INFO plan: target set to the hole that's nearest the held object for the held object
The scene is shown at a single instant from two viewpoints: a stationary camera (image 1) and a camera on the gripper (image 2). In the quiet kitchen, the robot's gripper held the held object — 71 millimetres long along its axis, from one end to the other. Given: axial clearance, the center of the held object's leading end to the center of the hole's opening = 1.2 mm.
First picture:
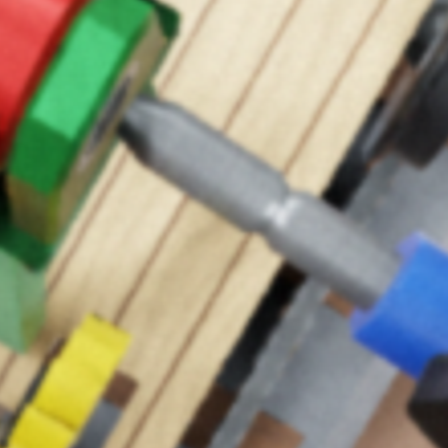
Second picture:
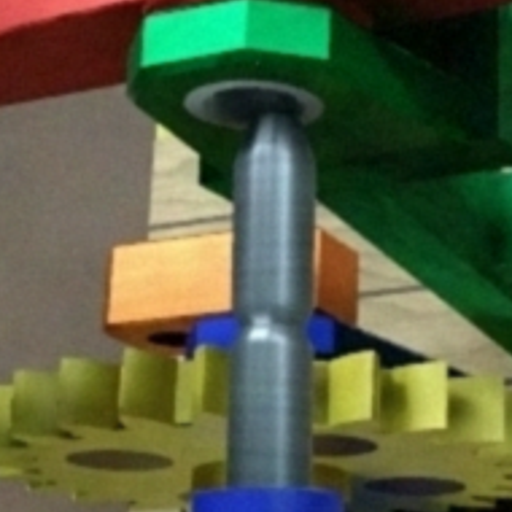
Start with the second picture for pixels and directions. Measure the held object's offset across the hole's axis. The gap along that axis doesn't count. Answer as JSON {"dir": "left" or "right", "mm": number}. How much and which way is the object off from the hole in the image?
{"dir": "right", "mm": 1.9}
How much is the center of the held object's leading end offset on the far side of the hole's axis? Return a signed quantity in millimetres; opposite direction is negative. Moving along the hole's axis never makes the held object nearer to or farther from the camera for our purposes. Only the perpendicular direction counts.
+0.4
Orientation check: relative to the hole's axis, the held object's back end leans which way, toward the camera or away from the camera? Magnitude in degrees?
6° away
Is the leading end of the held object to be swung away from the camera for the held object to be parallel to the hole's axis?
yes
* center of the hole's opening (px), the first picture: (107, 115)
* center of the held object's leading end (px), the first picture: (125, 111)
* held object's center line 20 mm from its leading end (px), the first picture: (291, 222)
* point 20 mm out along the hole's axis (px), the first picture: (282, 219)
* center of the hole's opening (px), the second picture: (254, 104)
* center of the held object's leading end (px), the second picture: (275, 120)
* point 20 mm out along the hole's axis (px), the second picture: (244, 331)
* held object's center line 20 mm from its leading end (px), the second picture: (271, 353)
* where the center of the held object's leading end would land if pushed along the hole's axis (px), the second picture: (276, 106)
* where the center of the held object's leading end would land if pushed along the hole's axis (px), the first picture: (114, 105)
